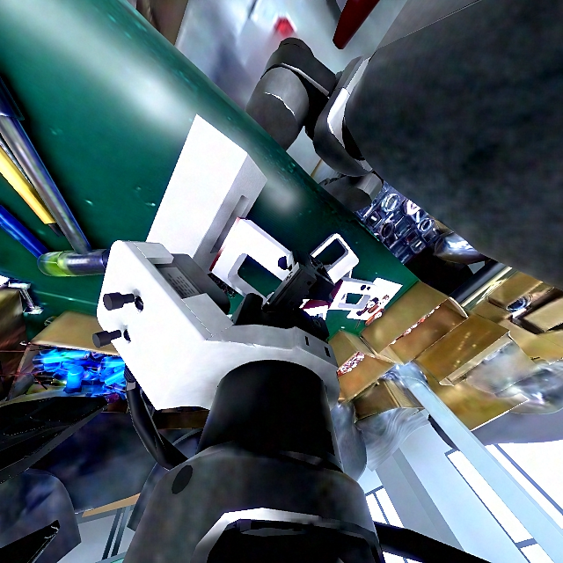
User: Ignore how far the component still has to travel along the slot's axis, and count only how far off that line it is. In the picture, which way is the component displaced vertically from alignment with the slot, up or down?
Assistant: Down
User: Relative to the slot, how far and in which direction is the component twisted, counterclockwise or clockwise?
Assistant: It's twisted 5° counterclockwise.
